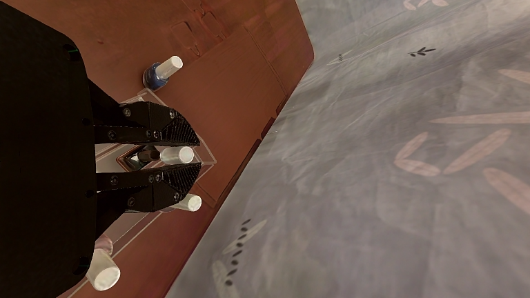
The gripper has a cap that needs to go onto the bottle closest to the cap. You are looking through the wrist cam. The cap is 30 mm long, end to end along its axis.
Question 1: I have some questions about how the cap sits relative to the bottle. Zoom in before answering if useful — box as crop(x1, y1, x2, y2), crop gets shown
crop(110, 100, 210, 200)
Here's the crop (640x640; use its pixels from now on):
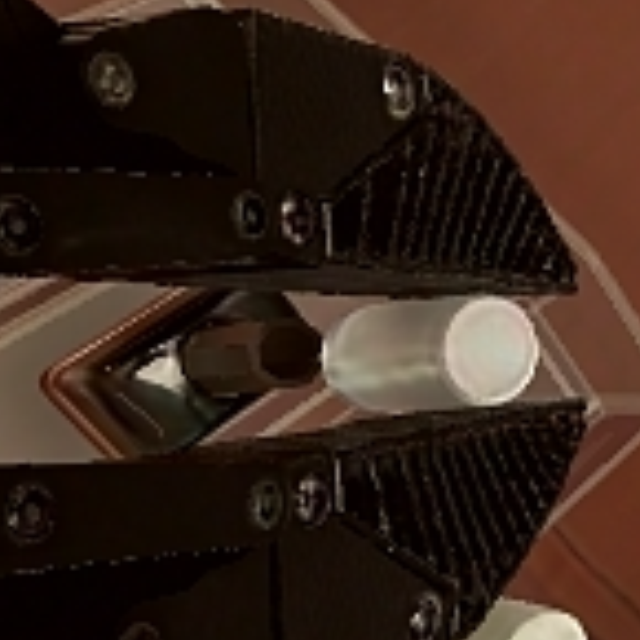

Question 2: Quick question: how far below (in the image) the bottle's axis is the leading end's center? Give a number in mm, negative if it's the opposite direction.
+2.1

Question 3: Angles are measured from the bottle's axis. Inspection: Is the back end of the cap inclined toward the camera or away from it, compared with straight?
The back end is inclined 5° away from the camera.

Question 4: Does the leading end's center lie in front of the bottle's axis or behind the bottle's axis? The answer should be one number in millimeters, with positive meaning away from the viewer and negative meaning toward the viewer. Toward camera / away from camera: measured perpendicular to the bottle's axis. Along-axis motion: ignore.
+3.4

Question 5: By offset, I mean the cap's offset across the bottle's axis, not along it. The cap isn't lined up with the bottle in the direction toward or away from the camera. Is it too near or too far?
Too far

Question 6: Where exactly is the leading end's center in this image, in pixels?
(374, 358)

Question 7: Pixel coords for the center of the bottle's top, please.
(288, 353)

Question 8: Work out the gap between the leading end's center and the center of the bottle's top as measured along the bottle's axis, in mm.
22.8

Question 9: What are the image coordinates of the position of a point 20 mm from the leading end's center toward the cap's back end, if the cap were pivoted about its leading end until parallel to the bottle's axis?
(438, 352)

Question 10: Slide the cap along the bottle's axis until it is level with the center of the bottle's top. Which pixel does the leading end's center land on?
(311, 363)

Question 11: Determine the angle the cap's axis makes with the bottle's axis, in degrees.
5
